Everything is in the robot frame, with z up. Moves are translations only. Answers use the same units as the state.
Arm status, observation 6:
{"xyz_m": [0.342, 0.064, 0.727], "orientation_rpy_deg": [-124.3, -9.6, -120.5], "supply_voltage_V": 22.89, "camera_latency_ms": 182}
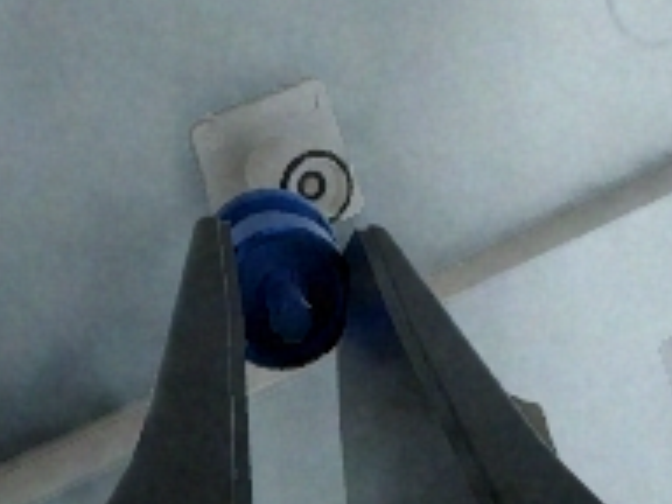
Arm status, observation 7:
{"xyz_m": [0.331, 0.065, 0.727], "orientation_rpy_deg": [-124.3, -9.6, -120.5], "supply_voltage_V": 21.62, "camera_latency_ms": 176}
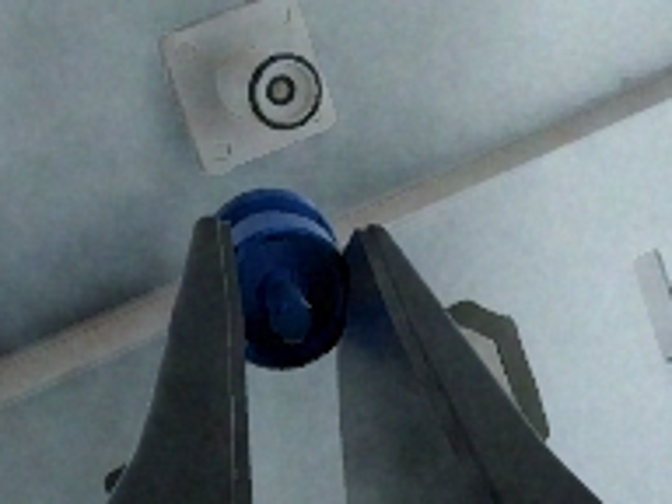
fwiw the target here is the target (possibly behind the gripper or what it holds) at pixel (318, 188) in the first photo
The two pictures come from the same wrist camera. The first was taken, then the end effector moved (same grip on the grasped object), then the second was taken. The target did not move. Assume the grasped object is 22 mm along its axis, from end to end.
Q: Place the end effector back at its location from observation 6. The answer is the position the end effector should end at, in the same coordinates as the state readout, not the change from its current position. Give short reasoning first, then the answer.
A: Now at [0.331, 0.065, 0.727]
Move by [0.011, -0.001, 0.000]
x: 0.331 + 0.011 = 0.342
y: 0.065 - 0.001 = 0.064
z: 0.727 + 0.000 = 0.727
=> [0.342, 0.064, 0.727]
